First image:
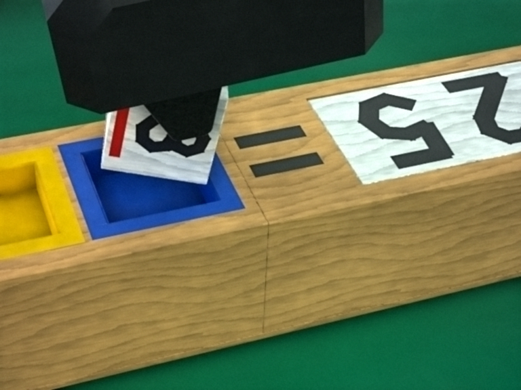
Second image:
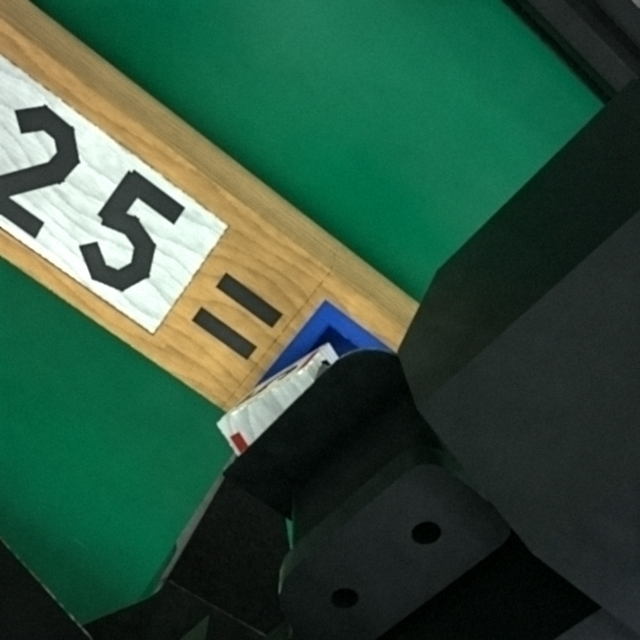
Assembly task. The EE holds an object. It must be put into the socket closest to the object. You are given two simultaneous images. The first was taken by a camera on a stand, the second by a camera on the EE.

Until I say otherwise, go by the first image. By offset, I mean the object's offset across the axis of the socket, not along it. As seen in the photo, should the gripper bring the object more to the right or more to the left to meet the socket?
It should bring it more to the left.
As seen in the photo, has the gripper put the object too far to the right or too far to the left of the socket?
It has put it too far to the right.
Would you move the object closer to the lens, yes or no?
Yes
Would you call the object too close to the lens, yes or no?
No
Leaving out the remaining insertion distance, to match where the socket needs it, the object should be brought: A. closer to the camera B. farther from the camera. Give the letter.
A
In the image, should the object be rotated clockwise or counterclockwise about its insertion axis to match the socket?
counterclockwise
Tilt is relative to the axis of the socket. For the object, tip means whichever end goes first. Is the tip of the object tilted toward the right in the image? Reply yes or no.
no
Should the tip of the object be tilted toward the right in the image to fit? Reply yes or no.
yes
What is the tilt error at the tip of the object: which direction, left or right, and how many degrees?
Left, 11.3°
